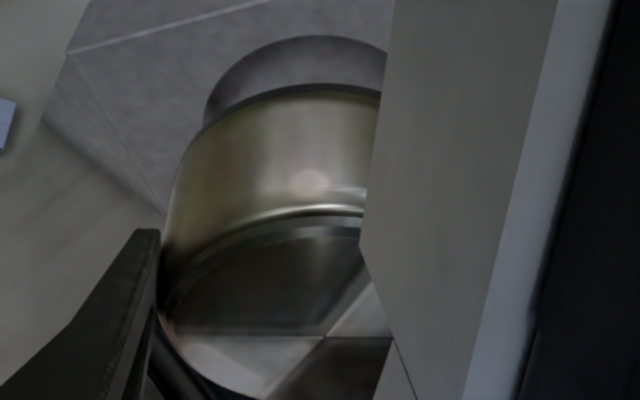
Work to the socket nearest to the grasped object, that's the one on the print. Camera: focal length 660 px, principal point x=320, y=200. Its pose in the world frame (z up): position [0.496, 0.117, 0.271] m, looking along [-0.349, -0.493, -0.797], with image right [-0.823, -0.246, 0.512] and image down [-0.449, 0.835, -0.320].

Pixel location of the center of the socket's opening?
x=317, y=137
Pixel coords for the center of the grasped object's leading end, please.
x=321, y=202
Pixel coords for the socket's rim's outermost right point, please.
x=432, y=133
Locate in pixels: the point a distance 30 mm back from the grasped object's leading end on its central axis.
x=323, y=303
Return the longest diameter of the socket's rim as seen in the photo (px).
230 px
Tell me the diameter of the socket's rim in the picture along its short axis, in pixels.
183 px
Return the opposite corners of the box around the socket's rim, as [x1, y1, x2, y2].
[202, 34, 432, 218]
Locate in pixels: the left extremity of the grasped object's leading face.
x=176, y=206
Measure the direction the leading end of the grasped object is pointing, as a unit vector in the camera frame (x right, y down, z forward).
[-0.02, -0.71, 0.70]
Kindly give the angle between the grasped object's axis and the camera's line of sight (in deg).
46°
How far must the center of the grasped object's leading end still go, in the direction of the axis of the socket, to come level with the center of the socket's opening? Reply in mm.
47 mm
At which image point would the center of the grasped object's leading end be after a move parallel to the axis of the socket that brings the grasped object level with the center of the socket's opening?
x=317, y=93
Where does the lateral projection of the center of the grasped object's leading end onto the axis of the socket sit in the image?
x=321, y=247
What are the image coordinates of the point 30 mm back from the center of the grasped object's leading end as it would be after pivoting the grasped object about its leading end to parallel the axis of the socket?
x=324, y=300
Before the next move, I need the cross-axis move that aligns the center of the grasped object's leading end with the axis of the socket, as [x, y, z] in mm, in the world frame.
[-9.4, 4.4, -12.8]
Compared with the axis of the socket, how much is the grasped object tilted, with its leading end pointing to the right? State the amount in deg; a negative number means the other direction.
0
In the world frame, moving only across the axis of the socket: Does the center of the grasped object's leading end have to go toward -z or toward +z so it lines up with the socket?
-z
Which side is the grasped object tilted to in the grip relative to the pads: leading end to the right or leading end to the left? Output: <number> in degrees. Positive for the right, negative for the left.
2
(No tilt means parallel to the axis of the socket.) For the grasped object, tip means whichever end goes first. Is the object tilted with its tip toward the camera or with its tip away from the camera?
It's tilted 2° with its tip toward the camera.
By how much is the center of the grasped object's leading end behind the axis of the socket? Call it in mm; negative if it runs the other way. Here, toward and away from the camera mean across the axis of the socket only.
-16
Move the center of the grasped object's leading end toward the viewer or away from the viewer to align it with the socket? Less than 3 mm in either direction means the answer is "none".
Away
